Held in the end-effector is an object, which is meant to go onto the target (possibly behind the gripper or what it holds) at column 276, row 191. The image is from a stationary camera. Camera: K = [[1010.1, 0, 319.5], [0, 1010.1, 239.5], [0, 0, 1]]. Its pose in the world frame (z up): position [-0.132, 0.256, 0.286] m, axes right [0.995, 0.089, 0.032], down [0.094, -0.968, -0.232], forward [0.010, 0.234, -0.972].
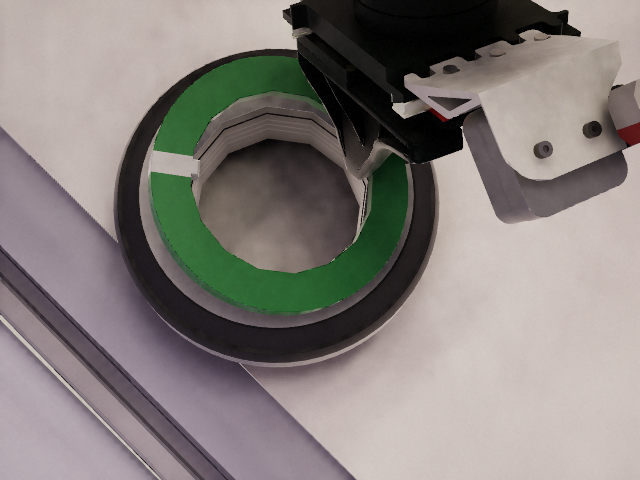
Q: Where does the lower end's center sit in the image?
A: (278, 186)

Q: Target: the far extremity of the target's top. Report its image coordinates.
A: (272, 59)

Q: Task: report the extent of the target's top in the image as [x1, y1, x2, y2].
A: [134, 60, 417, 331]

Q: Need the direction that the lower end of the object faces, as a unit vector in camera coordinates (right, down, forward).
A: [-0.28, 0.21, 0.94]

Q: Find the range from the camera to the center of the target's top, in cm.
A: 50.2 cm

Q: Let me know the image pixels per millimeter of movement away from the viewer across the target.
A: 1.9

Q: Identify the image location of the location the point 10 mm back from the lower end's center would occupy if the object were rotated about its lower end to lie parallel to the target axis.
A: (278, 180)

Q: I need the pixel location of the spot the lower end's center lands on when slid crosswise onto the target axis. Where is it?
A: (276, 181)

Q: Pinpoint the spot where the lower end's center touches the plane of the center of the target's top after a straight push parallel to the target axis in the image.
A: (278, 197)

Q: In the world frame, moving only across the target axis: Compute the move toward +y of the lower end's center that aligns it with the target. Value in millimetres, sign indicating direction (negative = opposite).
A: 2.7

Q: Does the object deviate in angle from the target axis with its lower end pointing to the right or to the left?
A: left

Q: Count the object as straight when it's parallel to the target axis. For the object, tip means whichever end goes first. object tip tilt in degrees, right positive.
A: -14

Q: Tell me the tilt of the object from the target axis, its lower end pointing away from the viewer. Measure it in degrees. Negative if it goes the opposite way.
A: 1

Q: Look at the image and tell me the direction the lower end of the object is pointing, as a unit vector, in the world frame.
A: [-0.24, -0.01, -0.97]

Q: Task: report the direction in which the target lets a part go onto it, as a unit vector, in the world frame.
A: [0.00, 0.00, -1.00]

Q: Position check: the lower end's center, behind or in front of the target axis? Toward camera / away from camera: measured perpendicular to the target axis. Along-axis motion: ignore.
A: in front

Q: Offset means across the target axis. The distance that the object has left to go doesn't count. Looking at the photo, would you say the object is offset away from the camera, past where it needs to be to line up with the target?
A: No

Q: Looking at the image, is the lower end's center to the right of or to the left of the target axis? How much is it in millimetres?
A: right, 0.8 mm

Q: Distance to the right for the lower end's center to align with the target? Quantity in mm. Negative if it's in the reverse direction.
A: -0.8

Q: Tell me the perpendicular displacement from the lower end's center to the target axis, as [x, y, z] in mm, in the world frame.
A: [-1.1, 2.7, 0.0]

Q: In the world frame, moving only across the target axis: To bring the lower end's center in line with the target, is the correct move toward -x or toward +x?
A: -x
